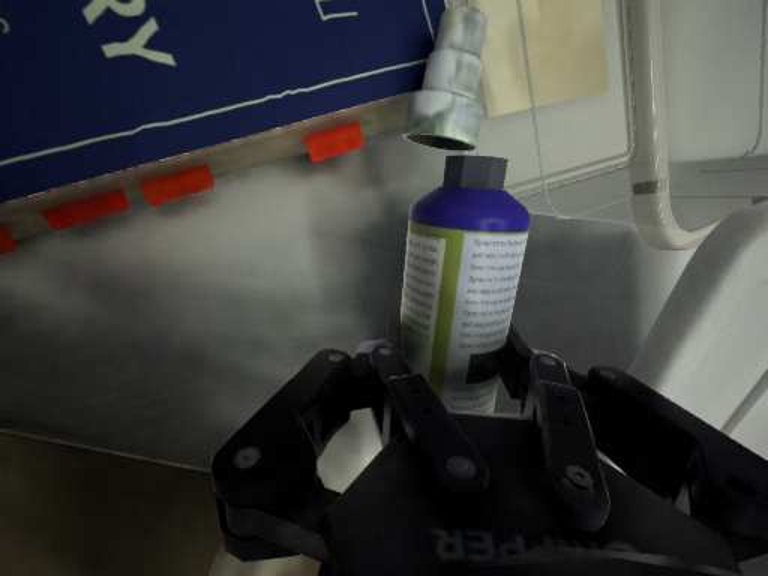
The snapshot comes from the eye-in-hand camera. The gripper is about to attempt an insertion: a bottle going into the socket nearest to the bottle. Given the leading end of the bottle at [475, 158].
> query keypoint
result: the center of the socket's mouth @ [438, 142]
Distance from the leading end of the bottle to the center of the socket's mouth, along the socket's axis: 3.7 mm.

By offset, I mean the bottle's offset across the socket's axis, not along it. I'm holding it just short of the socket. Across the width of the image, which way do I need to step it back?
To the left.

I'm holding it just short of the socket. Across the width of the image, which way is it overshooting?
To the right.
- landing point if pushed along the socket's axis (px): [478, 148]

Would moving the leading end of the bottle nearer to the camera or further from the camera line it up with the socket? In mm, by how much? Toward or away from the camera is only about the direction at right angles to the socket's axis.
Unclear from this view: somewhere between 4.0 mm nearer and 11.0 mm further. I'd look again from closer, or from another side.
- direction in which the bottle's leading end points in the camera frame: [0.06, -0.95, -0.31]
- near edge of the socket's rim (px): [437, 136]
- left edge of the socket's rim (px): [406, 137]

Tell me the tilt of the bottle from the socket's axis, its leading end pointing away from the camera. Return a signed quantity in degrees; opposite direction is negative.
-3

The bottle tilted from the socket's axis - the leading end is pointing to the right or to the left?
left

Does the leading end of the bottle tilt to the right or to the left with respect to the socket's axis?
left
